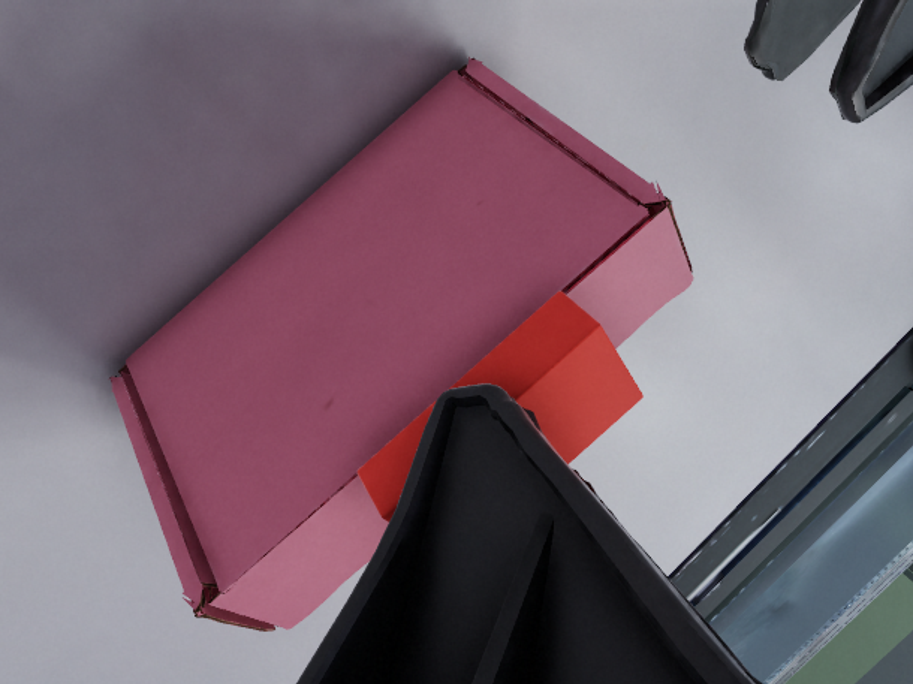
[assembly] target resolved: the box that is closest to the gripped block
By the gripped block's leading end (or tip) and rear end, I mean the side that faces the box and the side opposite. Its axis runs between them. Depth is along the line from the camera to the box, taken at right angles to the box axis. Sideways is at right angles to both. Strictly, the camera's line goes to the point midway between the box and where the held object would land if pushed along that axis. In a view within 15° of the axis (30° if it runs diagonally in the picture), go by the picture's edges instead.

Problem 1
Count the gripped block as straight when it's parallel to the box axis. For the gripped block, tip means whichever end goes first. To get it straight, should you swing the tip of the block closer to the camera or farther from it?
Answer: closer
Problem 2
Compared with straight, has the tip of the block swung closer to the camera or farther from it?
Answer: farther
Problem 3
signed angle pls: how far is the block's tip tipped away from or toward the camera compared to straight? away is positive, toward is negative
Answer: +3.3°
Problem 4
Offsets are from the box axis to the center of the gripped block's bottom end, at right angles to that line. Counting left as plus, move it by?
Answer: 5.9 mm
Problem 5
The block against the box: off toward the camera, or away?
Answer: toward the camera
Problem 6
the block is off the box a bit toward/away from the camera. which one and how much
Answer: toward, 10.2 mm
